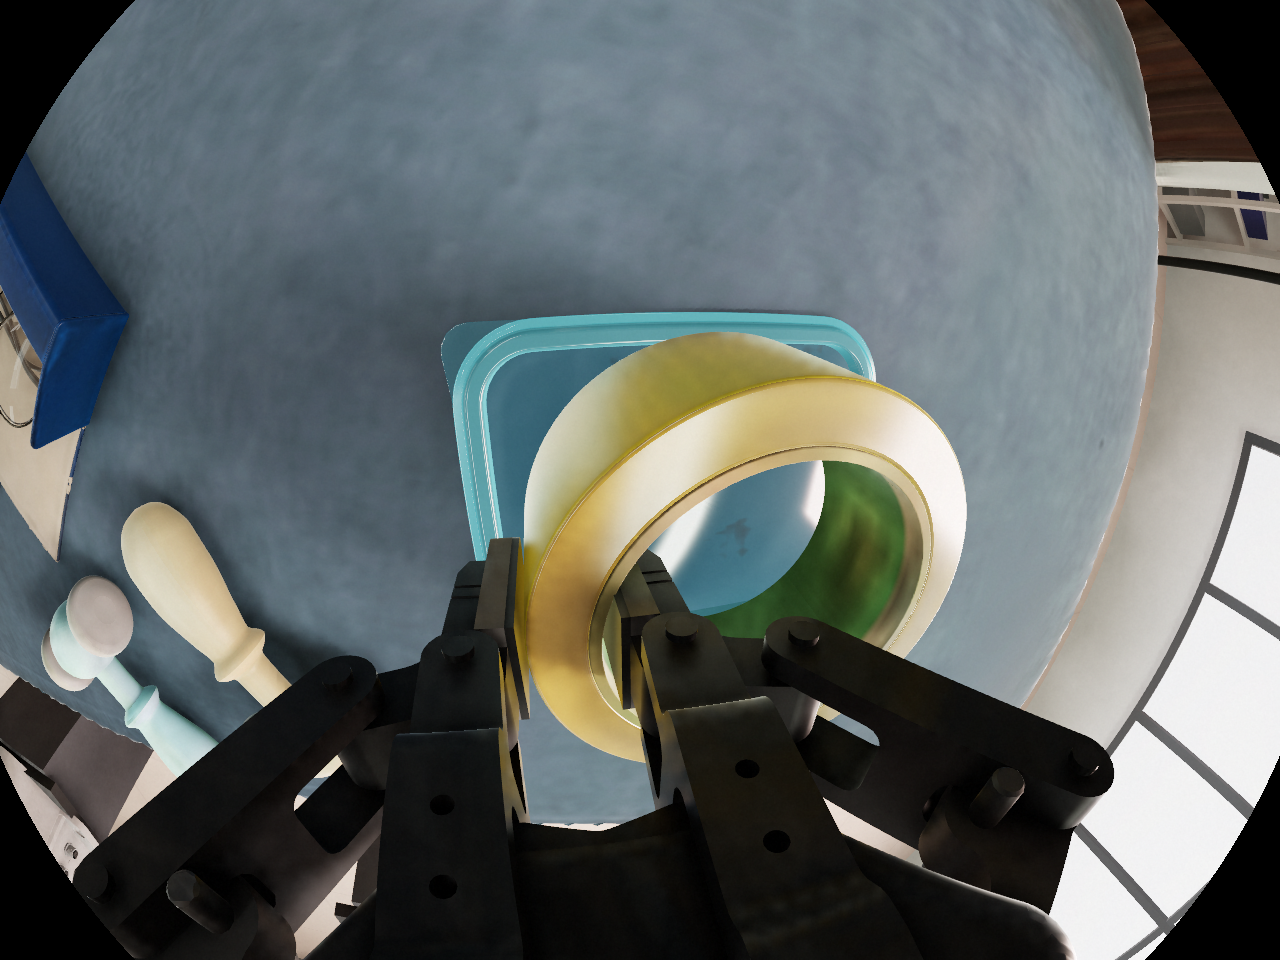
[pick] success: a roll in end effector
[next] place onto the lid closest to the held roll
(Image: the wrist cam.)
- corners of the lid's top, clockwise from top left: [454, 337], [878, 327], [846, 600], [506, 661]

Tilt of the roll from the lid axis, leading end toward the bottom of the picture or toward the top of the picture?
up
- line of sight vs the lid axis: 28.5 degrees

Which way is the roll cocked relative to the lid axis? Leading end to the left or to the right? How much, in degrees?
right, 0.8 degrees

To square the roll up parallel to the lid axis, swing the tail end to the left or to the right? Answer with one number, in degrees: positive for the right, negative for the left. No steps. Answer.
0.8
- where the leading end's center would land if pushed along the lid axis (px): [691, 496]
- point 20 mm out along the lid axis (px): [717, 522]
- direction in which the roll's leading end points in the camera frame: [-0.20, -0.43, 0.88]
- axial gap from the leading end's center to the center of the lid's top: 0.0171 m
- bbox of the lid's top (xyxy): [454, 327, 878, 661]
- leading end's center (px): [710, 517]
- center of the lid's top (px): [695, 497]
